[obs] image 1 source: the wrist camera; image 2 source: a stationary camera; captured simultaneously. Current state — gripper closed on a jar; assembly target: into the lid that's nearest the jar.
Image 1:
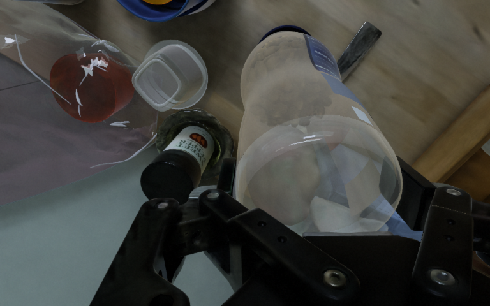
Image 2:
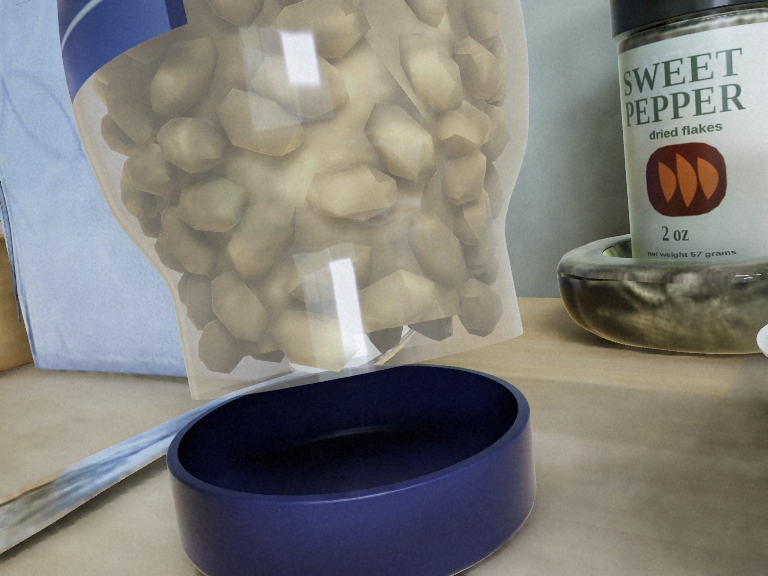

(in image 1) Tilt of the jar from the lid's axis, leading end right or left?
Left
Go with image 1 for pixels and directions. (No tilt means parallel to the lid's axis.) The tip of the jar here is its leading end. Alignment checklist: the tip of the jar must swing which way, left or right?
right
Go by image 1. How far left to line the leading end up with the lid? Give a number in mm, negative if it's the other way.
-2.9
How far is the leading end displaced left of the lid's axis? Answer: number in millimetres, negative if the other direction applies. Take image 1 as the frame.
2.9
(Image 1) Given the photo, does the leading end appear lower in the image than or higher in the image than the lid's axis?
Lower
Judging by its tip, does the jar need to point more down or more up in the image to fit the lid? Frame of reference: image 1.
down
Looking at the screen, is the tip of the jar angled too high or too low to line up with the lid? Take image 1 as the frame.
Too high
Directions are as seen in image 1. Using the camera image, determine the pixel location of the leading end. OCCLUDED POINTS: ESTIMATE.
(283, 62)
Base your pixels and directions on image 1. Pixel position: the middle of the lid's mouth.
(286, 59)
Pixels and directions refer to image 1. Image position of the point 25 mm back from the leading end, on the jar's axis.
(285, 71)
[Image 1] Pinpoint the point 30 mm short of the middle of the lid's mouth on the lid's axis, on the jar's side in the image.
(286, 63)
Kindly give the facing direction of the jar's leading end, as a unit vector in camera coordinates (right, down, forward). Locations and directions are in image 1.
[0.02, -0.61, 0.79]
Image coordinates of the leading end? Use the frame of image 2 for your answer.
(359, 366)
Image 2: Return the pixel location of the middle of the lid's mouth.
(349, 416)
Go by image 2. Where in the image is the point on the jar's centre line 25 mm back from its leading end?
(334, 235)
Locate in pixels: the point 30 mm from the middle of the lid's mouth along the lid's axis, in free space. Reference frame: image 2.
(328, 257)
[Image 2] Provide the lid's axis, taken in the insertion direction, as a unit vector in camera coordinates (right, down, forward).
[0.12, 0.98, 0.17]
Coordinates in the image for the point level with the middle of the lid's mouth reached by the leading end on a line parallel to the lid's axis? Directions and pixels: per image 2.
(365, 411)
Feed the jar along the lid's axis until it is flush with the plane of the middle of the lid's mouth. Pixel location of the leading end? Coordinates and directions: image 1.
(283, 61)
